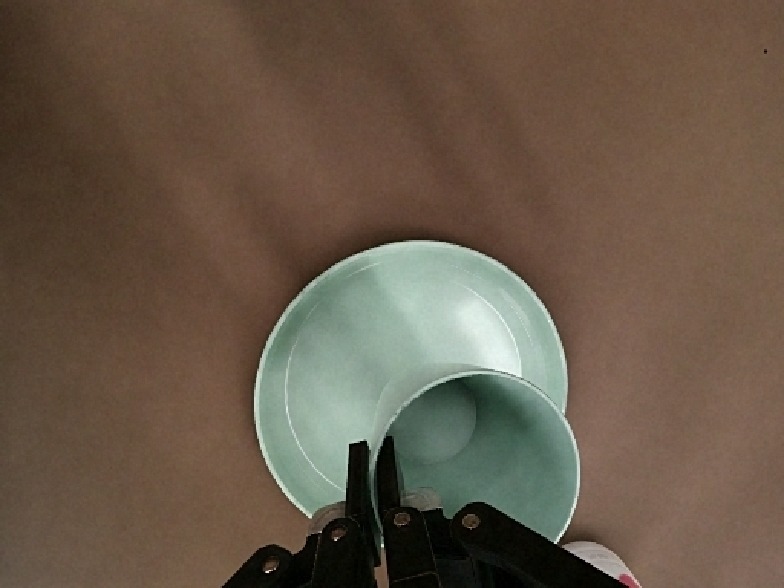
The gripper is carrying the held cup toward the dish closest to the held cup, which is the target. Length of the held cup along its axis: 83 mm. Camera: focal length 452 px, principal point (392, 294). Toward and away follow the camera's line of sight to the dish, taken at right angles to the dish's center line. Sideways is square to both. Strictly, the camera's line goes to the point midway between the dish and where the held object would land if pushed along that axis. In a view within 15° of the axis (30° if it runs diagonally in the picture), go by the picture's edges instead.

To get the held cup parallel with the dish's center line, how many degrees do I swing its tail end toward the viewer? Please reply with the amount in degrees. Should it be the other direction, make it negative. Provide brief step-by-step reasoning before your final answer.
Leading end at (428, 414)
50 mm back along its center line: (453, 446)
If it were straight, that would be at (456, 461)
The difference has a component of 14.3 px toward the viewer
At about 2.21 px/mm, that's 14.3 / 2.21 = 6.5 mm
Its tail end leans asin(6.5 / 50) = 7° that way, so its leading end points away from the viewer
So: -7
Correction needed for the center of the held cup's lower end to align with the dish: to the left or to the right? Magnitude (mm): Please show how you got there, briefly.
Leading end at (428, 414), dish at (419, 401)
Gap along the axis ≈ 21.3 mm
Pushed straight in, it lands at (420, 399)
Its miss has a component of 1.9 px to the right
Scale that way ≈ 1.77 px/mm
Offset = 1.9 / 1.77 = 1.1 mm
So: left, 1.1 mm
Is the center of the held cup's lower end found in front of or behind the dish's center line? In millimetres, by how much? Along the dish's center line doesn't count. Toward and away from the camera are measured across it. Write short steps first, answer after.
Leading end at (428, 414), dish at (419, 401)
Gap along the axis ≈ 21.3 mm
Pushed straight in, it lands at (420, 399)
Its miss has a component of 1.2 px toward the viewer
Scale that way ≈ 1.65 px/mm
Offset = 1.2 / 1.65 = 0.7 mm
So: in front, 0.7 mm
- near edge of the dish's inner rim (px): (341, 267)
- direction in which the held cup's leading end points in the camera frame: [-0.12, 0.00, 0.99]
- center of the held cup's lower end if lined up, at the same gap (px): (427, 416)
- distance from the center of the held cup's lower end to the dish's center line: 1.3 mm
